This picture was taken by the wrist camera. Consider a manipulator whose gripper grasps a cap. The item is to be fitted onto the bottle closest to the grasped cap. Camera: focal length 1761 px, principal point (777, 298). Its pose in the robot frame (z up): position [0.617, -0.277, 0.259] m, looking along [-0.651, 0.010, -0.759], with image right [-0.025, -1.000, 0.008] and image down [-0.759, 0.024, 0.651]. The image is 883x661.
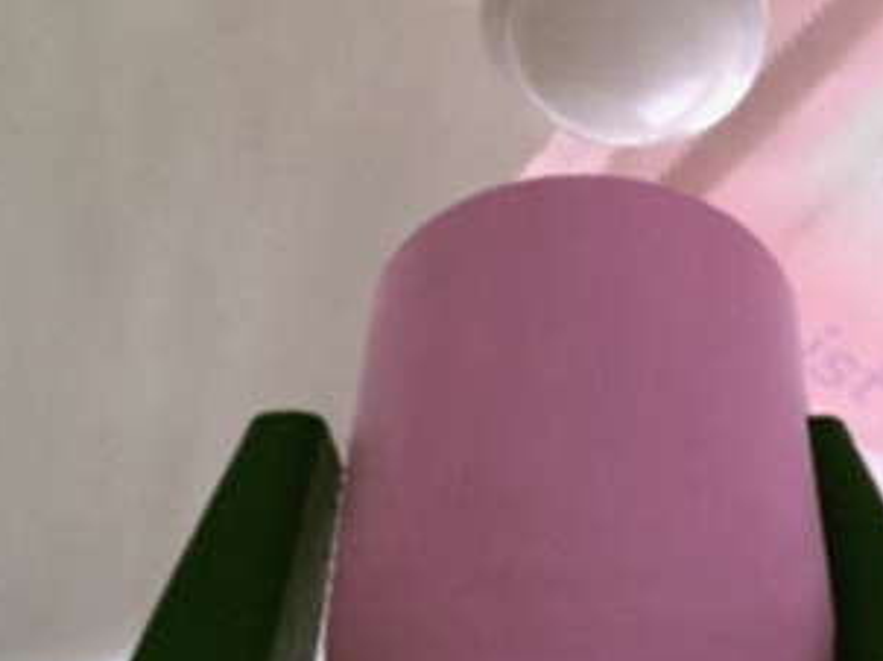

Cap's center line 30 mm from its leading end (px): (583, 628)
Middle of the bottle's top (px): (617, 90)
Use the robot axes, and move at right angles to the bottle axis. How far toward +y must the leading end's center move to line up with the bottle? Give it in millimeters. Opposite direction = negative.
-0.3
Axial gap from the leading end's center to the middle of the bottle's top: 38.0 mm
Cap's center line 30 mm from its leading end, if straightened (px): (554, 622)
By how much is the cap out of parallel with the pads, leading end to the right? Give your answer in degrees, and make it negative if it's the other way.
0
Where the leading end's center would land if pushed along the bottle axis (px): (614, 91)
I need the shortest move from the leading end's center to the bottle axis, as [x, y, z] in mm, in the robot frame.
[0.1, -0.3, 0.0]
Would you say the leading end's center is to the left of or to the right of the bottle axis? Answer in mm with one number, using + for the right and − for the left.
-0.3
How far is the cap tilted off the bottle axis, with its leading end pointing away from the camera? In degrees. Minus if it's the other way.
-1
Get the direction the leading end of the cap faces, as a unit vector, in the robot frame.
[0.03, 0.07, -1.00]
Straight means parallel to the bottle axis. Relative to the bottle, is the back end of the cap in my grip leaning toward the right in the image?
Yes
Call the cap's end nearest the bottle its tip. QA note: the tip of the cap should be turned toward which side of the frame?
Right
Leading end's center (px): (586, 342)
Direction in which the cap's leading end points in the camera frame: [-0.07, -0.67, 0.74]
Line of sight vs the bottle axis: 34°
